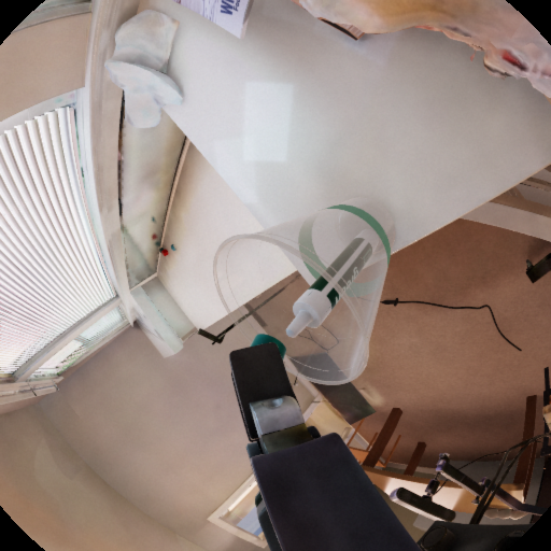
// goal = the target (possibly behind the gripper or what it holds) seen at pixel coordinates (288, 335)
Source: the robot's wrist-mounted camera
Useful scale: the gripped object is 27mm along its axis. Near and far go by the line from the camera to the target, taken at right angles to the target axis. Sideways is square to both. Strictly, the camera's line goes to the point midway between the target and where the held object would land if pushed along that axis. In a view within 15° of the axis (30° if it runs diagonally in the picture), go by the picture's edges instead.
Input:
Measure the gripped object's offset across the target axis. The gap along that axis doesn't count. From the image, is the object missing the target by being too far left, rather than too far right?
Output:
Yes

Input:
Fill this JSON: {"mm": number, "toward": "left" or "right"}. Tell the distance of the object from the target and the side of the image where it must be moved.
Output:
{"mm": 3.8, "toward": "right"}

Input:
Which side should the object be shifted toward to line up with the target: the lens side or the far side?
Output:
the lens side

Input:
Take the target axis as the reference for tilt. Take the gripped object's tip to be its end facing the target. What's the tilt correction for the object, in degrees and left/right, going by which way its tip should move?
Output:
18° right
